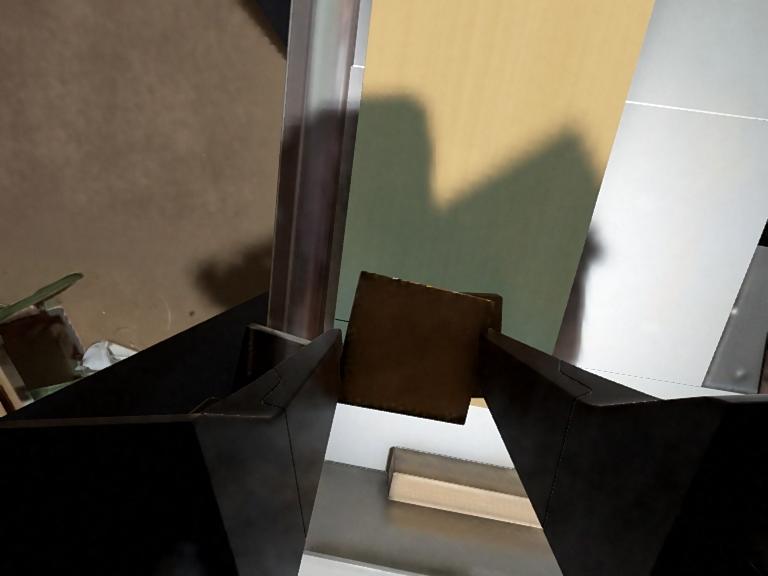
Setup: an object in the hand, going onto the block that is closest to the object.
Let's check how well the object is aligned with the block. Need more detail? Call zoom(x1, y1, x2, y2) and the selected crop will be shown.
zoom(230, 140, 580, 490)
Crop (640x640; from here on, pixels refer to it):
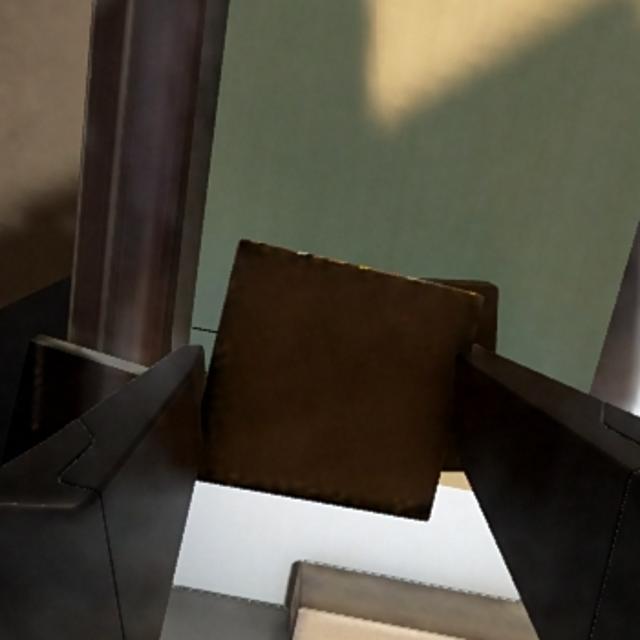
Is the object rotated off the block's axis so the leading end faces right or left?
Left
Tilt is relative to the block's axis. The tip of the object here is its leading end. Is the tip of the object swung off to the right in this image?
No.
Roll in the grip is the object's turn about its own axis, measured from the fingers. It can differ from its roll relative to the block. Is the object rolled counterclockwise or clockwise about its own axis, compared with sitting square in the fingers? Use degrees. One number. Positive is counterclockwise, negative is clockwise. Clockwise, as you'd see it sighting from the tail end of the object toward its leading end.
-15
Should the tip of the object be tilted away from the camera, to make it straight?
Yes
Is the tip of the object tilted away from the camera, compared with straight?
No
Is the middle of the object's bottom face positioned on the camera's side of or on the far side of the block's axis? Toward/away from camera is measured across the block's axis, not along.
Camera's side
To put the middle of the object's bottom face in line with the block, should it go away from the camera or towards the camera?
Away
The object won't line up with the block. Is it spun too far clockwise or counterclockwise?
It's spun 15° too far clockwise.
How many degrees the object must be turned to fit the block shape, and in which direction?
15° counterclockwise
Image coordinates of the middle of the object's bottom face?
(321, 365)
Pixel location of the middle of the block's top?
(389, 378)
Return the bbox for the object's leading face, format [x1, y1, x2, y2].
[191, 235, 465, 488]
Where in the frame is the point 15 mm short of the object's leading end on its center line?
(327, 398)
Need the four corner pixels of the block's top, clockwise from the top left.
(280, 277), (502, 272), (493, 476), (287, 475)
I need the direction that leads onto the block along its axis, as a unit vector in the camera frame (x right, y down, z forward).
[0.07, -0.20, 0.98]
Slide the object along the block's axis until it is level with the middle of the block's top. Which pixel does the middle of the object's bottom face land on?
(321, 353)
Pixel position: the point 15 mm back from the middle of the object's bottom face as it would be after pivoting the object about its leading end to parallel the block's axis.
(321, 396)
